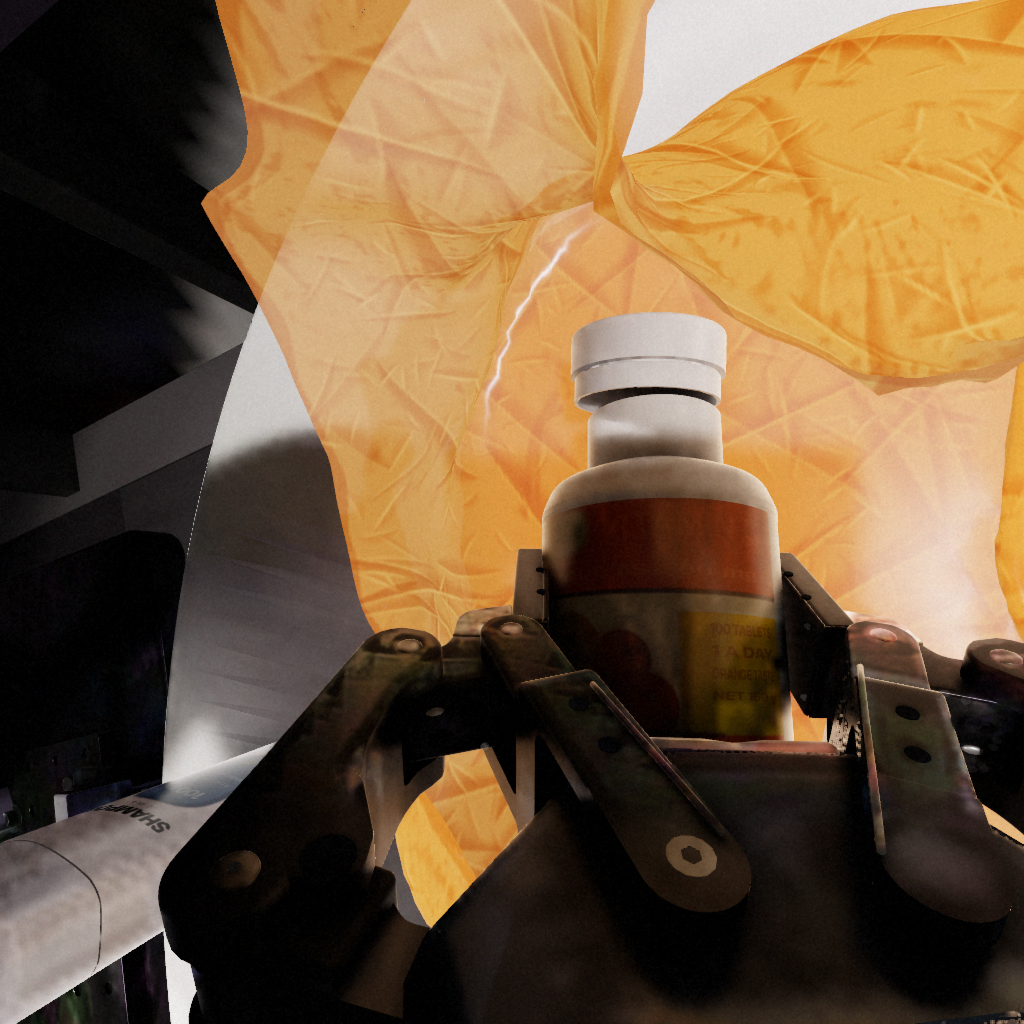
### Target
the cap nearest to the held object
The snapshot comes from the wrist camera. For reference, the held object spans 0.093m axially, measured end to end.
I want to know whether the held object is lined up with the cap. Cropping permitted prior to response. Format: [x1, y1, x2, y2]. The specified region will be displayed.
[444, 230, 1024, 810]
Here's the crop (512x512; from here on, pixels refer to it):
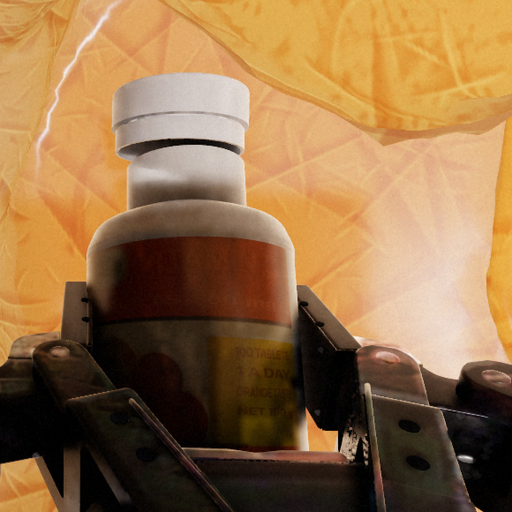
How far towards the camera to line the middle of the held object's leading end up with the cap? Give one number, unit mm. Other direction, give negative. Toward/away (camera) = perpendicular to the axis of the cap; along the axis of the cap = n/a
-4.5
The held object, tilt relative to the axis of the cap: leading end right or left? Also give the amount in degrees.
2° left
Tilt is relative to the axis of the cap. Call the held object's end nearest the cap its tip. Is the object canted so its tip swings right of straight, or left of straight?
Left
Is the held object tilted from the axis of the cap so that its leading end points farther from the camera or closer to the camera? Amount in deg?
12° farther
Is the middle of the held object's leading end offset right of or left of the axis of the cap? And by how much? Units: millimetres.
1.9 mm right
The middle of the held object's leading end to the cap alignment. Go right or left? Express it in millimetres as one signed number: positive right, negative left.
-1.9
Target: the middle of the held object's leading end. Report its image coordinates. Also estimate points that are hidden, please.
(184, 169)
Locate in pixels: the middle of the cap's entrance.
(178, 153)
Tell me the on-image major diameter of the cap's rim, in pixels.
123
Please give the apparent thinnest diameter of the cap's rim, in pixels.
27
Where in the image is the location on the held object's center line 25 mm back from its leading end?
(186, 254)
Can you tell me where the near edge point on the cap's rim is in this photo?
(178, 138)
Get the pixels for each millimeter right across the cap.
3.5
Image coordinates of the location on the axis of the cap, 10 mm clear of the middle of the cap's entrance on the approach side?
(177, 186)
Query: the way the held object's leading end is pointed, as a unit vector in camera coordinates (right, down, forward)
[0.03, -0.96, 0.27]
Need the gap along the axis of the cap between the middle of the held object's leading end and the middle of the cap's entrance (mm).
5.8
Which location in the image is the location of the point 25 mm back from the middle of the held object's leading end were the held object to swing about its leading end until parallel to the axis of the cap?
(182, 257)
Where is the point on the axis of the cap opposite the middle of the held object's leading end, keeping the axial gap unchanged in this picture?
(177, 172)
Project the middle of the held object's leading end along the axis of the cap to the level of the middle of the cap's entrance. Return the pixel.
(184, 149)
